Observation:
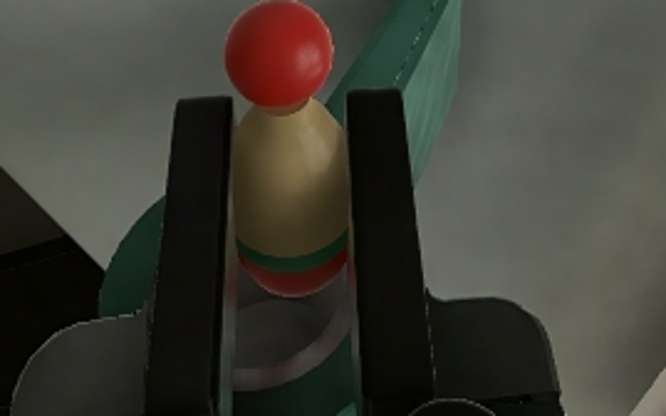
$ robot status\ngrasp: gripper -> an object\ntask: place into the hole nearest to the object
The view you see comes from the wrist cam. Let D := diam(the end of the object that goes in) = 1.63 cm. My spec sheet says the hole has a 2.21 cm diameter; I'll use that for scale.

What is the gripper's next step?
Tilt the object's tail end 2° to the near side, pivoting on its leading end. Move the object 5.5 mm left. Then guide it straight in.
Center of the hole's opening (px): [257, 283]
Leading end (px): [297, 255]
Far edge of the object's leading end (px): [291, 212]
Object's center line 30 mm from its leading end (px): [281, 87]
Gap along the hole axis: 4.8 mm
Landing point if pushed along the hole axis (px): [299, 276]
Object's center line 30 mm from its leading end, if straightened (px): [281, 95]
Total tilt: 2°
